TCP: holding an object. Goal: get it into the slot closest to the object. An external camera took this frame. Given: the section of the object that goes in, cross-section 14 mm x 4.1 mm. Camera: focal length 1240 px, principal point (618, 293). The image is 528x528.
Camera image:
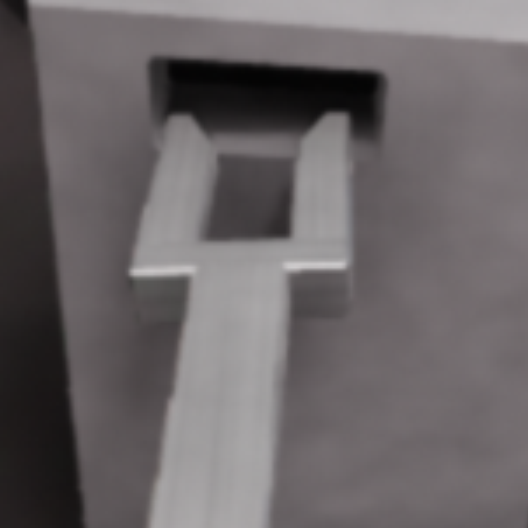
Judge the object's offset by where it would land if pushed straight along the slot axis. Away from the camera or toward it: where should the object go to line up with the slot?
Toward it
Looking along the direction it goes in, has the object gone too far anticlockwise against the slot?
Yes
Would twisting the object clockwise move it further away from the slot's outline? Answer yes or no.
No
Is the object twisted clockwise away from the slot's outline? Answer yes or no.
No
